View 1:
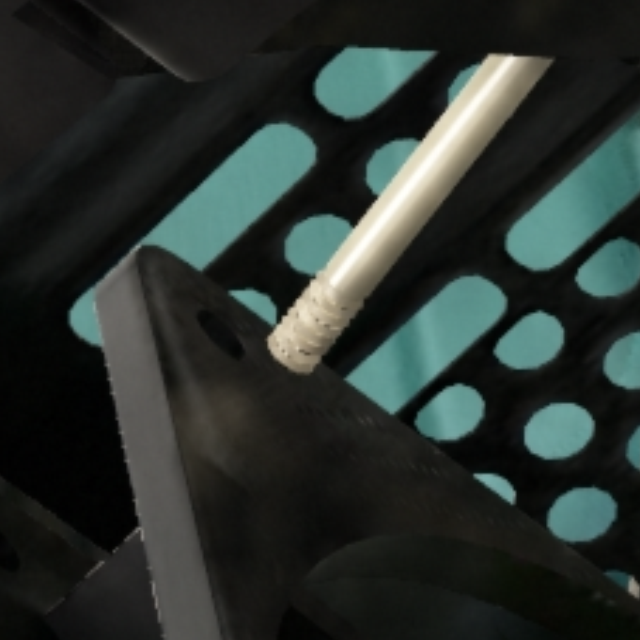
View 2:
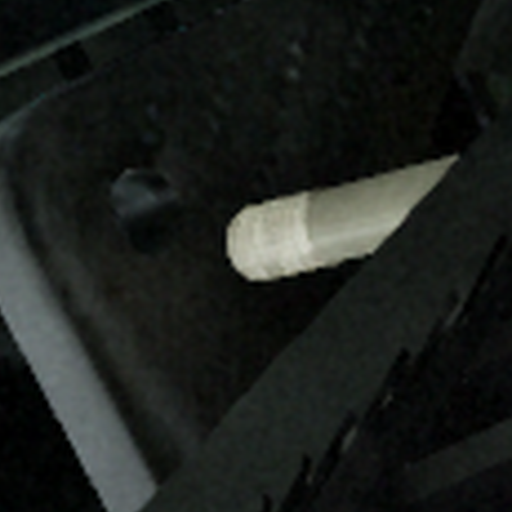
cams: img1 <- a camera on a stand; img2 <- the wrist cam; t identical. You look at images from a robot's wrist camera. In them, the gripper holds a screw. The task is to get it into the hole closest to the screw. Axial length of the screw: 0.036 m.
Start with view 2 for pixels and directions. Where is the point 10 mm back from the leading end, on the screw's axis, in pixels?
[375, 214]
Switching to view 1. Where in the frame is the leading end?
[286, 358]
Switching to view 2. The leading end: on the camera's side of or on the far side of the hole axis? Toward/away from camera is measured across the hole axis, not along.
far side
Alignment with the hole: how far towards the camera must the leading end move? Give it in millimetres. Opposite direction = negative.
2.5
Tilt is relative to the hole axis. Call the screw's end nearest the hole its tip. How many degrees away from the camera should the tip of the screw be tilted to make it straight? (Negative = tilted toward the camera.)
-13.1°
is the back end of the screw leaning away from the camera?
no
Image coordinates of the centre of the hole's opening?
[147, 212]
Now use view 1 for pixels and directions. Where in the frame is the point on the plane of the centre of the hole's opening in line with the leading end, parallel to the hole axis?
[254, 387]
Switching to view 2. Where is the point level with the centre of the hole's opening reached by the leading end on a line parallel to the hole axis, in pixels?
[215, 262]
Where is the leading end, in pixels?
[253, 244]
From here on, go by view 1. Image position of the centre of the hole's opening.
[220, 334]
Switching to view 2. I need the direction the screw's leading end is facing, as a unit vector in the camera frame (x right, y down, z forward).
[-0.61, 0.23, 0.75]
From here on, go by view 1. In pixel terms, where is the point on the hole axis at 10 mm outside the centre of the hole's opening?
[333, 230]
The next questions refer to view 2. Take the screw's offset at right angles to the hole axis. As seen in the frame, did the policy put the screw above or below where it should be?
Below
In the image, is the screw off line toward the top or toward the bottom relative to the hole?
Toward the bottom
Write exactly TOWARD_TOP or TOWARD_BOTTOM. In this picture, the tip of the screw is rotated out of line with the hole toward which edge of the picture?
TOWARD_TOP
